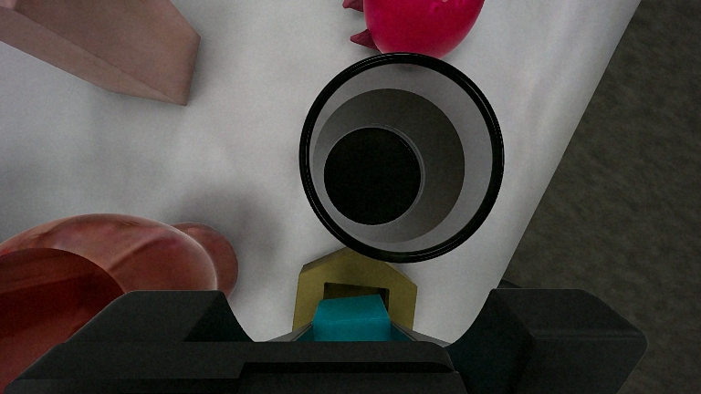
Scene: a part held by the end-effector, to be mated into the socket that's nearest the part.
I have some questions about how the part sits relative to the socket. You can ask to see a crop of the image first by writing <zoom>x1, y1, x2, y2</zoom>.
<zoom>290, 260, 420, 390</zoom>
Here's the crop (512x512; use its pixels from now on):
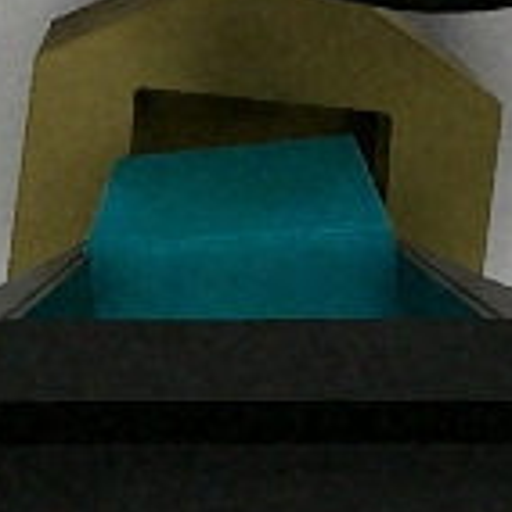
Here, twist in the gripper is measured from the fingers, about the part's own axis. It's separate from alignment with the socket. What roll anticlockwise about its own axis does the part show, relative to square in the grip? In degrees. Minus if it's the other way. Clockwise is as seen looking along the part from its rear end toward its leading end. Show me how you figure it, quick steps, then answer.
Across its leading end, its midline runs from [122, 267] to [374, 241]
Square in the fingers, that would run from [122, 257] to [374, 252]
So it's rolled about 5° anticlockwise
So: 5
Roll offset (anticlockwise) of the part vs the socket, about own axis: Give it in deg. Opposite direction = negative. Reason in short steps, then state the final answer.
Across its leading end, its midline runs from [122, 267] to [374, 241]
Matched to the socket, that would run from [123, 241] to [374, 267]
So it's rolled about 12° anticlockwise
So: 12
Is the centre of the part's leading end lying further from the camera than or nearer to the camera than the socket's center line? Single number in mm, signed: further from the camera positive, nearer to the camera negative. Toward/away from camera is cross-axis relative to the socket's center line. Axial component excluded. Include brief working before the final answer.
Leading end at [249, 254], socket at [256, 218]
Gap along the axis ≈ 3.4 mm
Pushed straight in, it lands at [247, 244]
Its miss has a component of 24.1 px further from the camera
Scale that way ≈ 5.38 px/mm
Offset = 24.1 / 5.38 = 4.5 mm
So: 4.5
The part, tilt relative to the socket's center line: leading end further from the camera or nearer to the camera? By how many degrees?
further, 4°
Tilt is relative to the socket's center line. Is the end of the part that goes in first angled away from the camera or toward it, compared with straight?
away
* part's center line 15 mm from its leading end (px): [253, 295]
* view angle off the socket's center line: 26°
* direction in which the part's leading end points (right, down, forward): [-0.04, 0.08, 1.00]
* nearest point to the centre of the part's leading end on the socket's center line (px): [257, 228]
